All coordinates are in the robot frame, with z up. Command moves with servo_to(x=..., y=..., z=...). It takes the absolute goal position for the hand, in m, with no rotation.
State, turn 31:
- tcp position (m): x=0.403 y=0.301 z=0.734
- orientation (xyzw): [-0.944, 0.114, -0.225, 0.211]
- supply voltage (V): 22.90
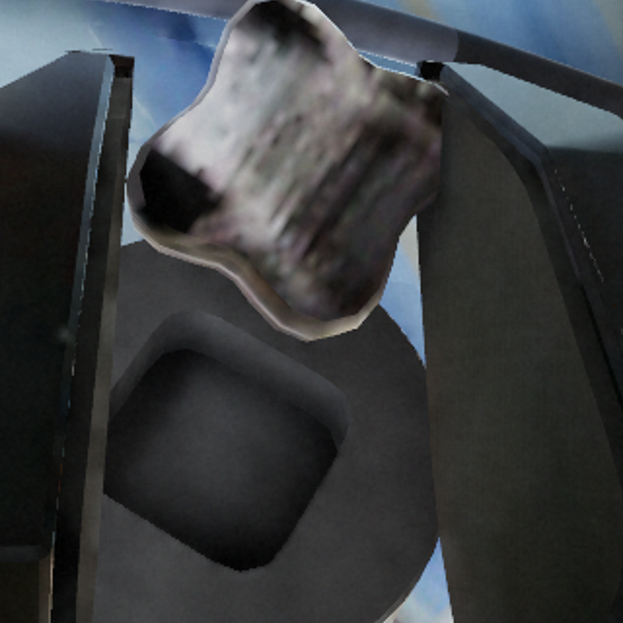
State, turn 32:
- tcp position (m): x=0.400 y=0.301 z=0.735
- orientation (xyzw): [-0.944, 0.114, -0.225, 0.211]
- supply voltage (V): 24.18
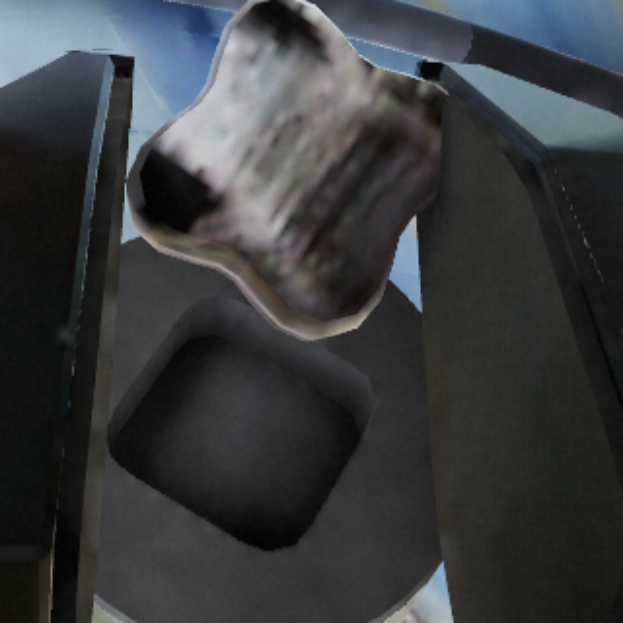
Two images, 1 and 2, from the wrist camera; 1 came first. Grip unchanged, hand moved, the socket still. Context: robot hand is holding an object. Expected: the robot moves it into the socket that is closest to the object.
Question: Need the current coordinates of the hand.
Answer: x=0.400 y=0.301 z=0.735
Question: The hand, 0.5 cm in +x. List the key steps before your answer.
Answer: Now at x=0.400 y=0.301 z=0.735
Move by x=0.005 y=0.000 z=0.000
x: 0.400 + 0.005 = 0.405
y: 0.301 + 0.000 = 0.301
z: 0.735 + 0.000 = 0.735
So: servo_to(x=0.405, y=0.301, z=0.735)
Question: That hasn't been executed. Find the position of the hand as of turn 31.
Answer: x=0.403 y=0.301 z=0.734
